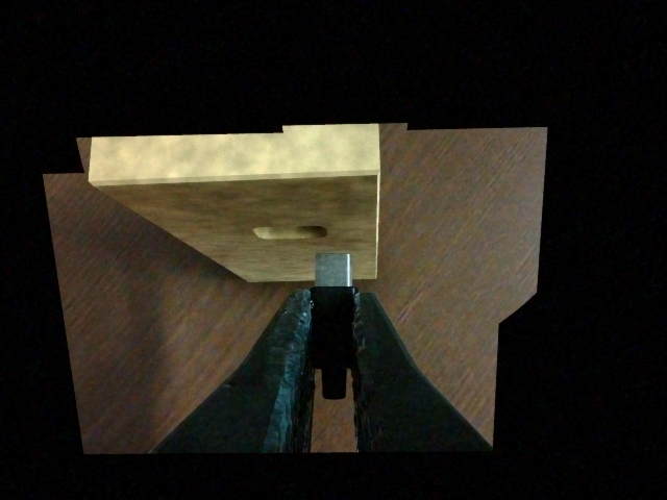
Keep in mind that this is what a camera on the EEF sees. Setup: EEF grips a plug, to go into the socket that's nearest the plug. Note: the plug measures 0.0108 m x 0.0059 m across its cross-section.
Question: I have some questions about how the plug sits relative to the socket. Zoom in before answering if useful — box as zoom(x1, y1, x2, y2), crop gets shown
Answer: zoom(190, 190, 460, 460)
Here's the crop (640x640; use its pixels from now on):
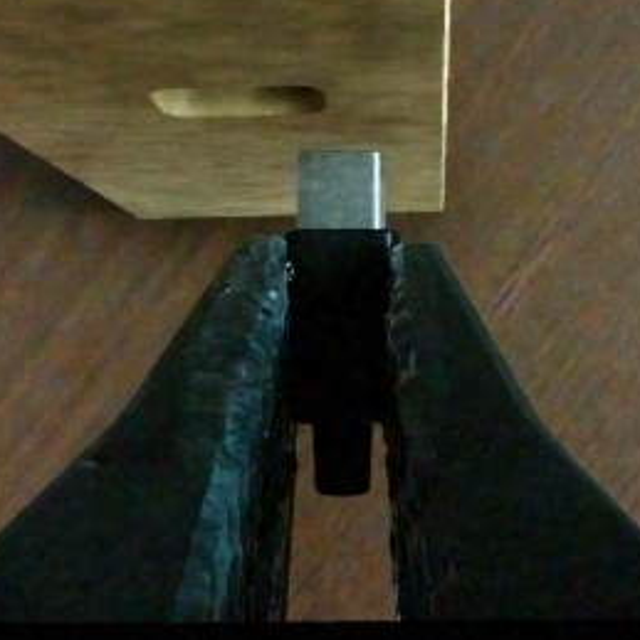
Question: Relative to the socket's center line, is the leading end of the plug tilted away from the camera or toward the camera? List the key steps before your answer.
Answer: If it were straight, the plug would be seen about 79° from end-on
It's seen about 83° from end-on
Its tail end leans 83 - 79 = 4° away from the camera, so its leading end points toward the camera
=> Toward
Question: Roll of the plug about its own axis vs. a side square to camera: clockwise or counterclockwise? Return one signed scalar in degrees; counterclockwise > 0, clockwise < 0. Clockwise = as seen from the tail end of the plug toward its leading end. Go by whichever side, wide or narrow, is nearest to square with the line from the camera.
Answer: -3
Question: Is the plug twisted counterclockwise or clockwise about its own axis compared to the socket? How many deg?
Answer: Clockwise, 7°
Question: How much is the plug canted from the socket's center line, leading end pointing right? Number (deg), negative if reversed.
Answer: 0
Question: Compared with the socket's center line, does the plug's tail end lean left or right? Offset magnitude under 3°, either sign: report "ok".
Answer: ok
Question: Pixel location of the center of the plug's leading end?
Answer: (340, 151)
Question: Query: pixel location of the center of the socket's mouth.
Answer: (240, 101)
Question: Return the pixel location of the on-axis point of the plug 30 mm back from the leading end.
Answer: (342, 476)
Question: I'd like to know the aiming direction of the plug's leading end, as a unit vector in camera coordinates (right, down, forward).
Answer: [-0.01, -0.99, 0.13]
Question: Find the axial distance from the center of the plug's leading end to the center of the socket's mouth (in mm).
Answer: 4.3 mm
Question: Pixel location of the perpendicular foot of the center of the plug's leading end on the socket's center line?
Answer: (240, 147)
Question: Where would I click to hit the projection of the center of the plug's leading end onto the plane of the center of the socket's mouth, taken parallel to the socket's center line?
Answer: (340, 106)
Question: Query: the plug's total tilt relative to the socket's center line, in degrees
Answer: 4°
